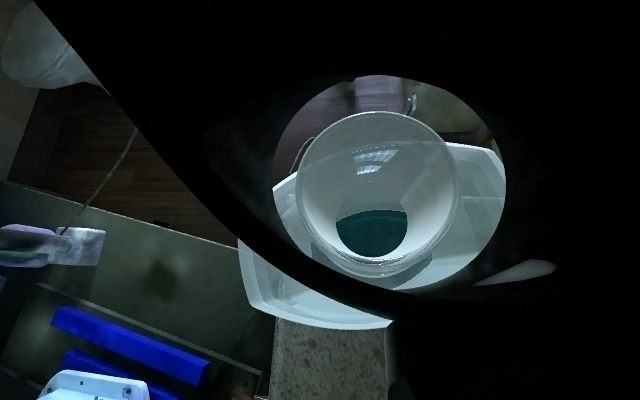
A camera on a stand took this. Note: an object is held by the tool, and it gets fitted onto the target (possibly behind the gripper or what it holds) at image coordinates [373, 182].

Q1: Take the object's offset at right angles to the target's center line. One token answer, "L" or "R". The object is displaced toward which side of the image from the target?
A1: R
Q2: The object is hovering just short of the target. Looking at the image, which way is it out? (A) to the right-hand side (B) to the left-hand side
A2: A
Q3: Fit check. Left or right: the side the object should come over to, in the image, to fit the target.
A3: Left
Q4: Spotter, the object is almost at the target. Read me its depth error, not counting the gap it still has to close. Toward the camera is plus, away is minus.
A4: +1 mm
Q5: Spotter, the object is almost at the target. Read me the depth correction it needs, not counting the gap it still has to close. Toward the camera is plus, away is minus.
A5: -1 mm
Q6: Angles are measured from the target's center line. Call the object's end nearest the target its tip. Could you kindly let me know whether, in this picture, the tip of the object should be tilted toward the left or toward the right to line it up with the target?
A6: The tip should be tilted toward the right.
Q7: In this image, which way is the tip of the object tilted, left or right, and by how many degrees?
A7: Left, 4 degrees
